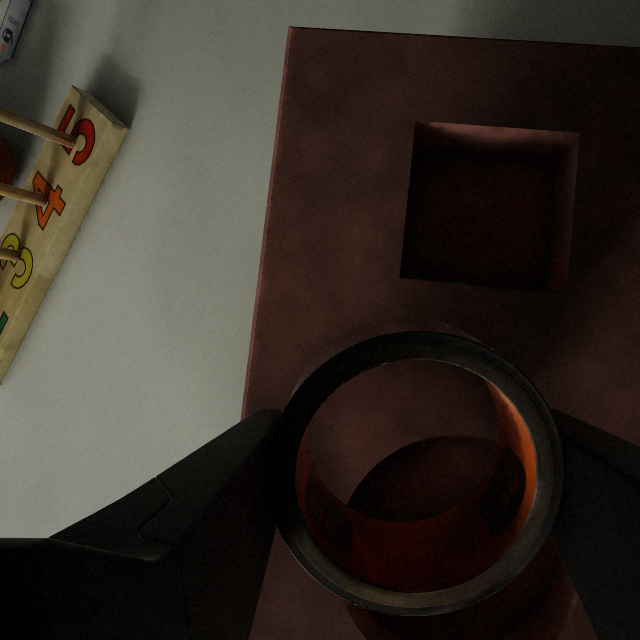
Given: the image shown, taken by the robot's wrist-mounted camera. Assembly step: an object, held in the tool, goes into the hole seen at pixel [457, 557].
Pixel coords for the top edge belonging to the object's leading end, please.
[402, 314]

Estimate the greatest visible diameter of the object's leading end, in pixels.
236 px

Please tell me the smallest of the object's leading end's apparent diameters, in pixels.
224 px

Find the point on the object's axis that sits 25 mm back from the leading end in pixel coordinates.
[416, 476]

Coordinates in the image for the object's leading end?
[402, 431]

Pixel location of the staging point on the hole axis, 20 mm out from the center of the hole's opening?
[474, 591]

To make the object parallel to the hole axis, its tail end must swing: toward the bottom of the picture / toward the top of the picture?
Up

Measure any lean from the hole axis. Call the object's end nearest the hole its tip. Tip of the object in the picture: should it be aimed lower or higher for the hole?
lower

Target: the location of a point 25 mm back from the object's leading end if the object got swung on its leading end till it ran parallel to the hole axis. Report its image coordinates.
[411, 447]

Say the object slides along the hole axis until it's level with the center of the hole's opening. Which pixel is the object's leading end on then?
[399, 426]

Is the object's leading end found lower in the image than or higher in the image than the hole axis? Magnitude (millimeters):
Higher, 27.3 mm

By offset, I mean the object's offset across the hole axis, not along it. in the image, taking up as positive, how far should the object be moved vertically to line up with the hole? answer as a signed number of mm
-27.3 mm

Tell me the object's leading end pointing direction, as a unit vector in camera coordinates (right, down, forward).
[0.05, -0.10, 0.99]

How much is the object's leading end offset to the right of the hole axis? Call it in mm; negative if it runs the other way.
-11.9

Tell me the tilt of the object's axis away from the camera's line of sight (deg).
17 degrees

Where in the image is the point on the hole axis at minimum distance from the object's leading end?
[466, 575]

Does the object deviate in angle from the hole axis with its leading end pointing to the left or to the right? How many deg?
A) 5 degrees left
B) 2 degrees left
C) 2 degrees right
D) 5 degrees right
B

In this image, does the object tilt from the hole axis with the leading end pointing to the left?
Yes

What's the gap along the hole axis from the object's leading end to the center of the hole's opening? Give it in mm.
11.5 mm
